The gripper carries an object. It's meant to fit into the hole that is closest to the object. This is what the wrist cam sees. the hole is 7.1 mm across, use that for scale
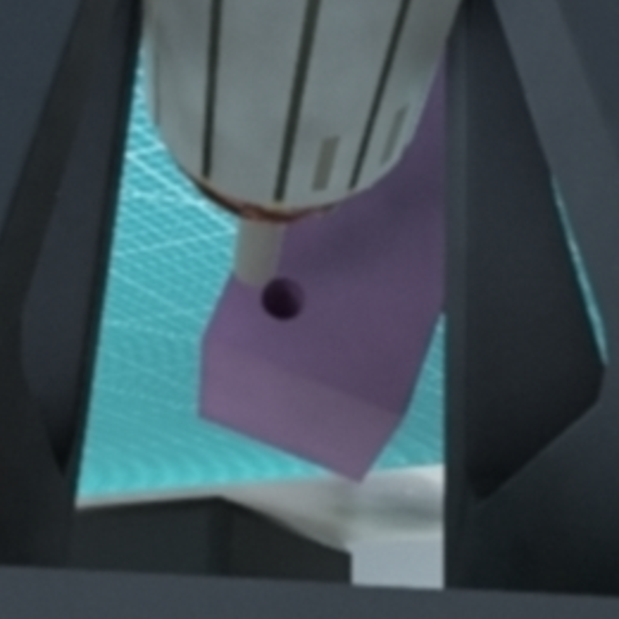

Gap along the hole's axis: 12 mm
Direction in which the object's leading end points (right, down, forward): [-0.10, 0.47, 0.87]
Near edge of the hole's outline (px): (279, 320)
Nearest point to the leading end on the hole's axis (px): (289, 271)
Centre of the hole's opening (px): (283, 299)
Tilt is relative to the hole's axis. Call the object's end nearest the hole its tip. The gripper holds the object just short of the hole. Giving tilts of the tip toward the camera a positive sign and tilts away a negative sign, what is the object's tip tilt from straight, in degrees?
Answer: +3.6°
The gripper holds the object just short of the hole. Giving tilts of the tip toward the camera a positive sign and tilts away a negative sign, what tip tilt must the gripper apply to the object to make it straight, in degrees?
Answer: -3.6°
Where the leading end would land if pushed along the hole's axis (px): (249, 295)
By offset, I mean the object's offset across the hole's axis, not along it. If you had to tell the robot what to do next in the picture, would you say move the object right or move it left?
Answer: I'd say move it right.
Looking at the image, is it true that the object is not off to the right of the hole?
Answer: Yes
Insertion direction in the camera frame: [-0.09, 0.42, 0.90]
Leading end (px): (254, 268)
